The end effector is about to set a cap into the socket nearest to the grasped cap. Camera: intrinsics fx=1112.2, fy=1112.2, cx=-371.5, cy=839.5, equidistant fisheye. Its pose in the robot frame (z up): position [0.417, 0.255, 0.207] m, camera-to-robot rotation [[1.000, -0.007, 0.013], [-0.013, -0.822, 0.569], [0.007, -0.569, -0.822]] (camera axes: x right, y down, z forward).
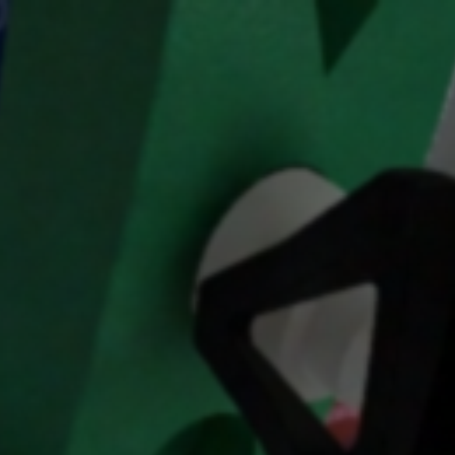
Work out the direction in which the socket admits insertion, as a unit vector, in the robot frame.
[-0.34, 0.94, 0.00]
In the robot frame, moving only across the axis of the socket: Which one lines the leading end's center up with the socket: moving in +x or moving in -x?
+x
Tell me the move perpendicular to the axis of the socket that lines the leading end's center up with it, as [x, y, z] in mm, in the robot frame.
[8.3, 3.0, -2.2]
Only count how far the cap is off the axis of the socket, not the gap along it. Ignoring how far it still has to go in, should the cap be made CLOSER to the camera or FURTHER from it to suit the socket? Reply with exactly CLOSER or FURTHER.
FURTHER
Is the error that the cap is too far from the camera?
No
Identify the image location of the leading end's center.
(269, 266)
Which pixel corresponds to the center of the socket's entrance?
(271, 259)
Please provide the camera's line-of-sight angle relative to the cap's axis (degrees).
56 degrees
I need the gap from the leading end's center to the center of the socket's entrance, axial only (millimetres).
6.7 mm
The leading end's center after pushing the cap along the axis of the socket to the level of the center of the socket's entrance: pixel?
(248, 250)
